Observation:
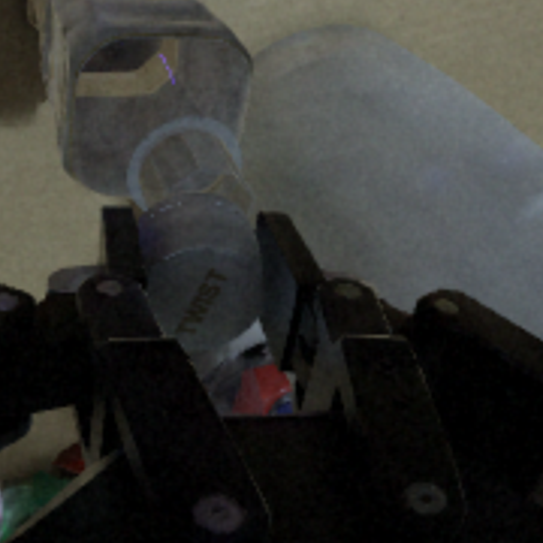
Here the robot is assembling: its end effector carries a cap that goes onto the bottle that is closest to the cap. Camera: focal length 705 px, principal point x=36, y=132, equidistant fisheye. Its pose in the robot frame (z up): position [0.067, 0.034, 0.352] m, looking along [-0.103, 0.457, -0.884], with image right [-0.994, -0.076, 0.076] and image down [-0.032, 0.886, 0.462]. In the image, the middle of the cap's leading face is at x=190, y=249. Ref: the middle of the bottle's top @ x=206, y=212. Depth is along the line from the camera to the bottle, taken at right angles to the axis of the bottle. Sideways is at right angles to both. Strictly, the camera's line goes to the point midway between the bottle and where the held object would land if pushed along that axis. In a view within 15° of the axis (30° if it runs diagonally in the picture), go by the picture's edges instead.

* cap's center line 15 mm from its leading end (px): x=198, y=286
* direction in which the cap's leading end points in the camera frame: [0.07, -0.42, 0.91]
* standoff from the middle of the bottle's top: 6 mm
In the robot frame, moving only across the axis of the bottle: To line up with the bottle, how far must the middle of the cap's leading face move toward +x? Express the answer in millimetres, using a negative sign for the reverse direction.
-4
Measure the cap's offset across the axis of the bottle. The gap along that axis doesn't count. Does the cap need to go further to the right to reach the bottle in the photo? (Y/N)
Y
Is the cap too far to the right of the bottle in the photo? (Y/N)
N
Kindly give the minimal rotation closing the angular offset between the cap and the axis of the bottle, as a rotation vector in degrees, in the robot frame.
[-2, -9, 0]
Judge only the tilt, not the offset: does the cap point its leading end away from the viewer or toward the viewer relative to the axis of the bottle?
away
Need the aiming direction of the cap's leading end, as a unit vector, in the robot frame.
[-0.15, 0.04, -0.99]
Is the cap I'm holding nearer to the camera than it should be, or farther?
It's farther than it should be.
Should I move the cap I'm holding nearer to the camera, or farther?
I should move it nearer.
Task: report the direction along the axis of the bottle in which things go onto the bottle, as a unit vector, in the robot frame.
[0.00, 0.00, -1.00]
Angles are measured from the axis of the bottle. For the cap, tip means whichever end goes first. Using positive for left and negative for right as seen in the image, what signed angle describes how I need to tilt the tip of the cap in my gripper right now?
6°
